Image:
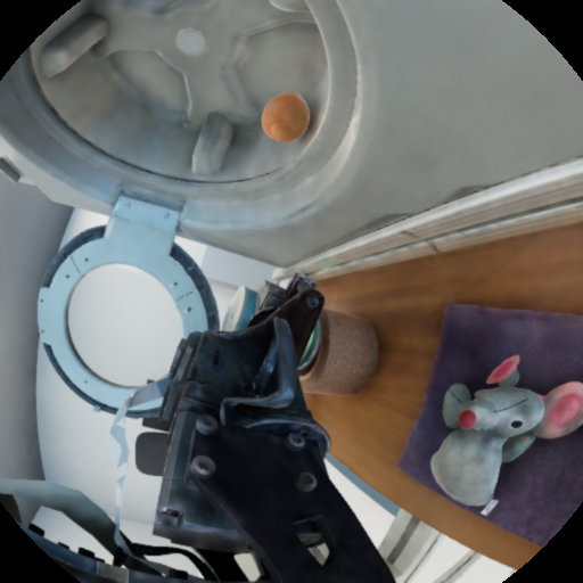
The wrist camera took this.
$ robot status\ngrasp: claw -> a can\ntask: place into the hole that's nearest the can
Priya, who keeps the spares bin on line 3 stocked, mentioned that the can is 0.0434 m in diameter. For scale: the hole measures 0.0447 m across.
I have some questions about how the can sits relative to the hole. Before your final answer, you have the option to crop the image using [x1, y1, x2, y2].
[190, 250, 390, 450]
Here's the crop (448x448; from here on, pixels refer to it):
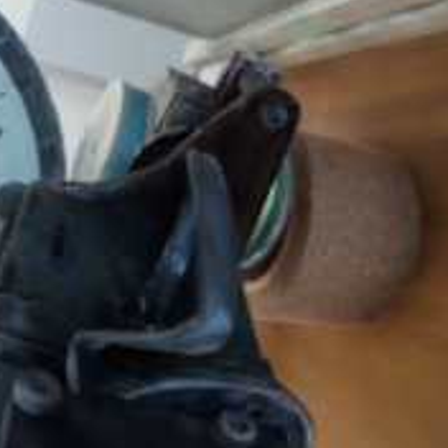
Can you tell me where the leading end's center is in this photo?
[254, 204]
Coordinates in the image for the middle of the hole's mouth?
[256, 218]
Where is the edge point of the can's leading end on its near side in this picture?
[290, 210]
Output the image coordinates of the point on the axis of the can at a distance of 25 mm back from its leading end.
[188, 182]
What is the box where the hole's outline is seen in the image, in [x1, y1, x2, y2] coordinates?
[227, 156, 290, 282]
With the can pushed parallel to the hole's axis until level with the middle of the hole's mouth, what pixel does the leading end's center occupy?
[270, 207]
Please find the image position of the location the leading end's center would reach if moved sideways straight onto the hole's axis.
[241, 215]
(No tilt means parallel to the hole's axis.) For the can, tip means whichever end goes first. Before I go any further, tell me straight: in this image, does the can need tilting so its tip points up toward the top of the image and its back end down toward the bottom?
Yes
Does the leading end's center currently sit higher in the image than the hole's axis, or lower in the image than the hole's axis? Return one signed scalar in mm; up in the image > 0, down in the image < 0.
+5
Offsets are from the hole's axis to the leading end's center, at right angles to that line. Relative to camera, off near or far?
Near
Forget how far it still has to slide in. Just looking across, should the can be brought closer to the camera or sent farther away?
farther away
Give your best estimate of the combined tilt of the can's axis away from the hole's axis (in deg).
6
